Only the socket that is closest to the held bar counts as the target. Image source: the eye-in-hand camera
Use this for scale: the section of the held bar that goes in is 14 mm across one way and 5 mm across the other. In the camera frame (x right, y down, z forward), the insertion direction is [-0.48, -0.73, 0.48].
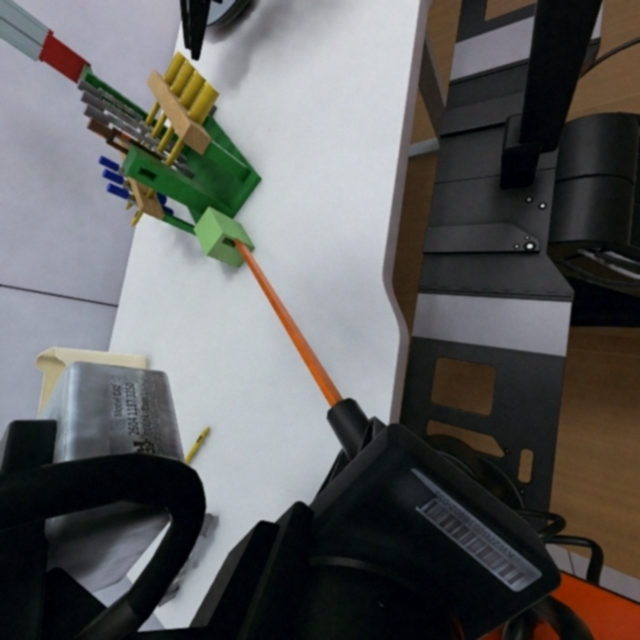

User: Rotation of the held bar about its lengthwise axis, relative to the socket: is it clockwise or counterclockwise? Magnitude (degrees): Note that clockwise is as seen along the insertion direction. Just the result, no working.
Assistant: Clockwise, 8°
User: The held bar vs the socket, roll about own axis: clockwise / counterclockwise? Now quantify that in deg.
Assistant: Clockwise, 8°
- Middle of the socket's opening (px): (229, 242)
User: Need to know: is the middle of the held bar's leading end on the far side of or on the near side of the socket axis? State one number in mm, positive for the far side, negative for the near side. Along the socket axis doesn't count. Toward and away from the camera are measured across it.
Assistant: -0.7
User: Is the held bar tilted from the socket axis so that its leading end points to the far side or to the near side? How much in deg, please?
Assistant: Far side, 14°
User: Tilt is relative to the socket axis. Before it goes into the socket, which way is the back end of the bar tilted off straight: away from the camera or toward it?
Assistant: The back end is tilted 14° toward the camera.
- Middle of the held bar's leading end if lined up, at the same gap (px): (230, 243)
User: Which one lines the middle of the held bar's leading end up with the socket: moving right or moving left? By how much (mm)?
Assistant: Left, 10.2 mm
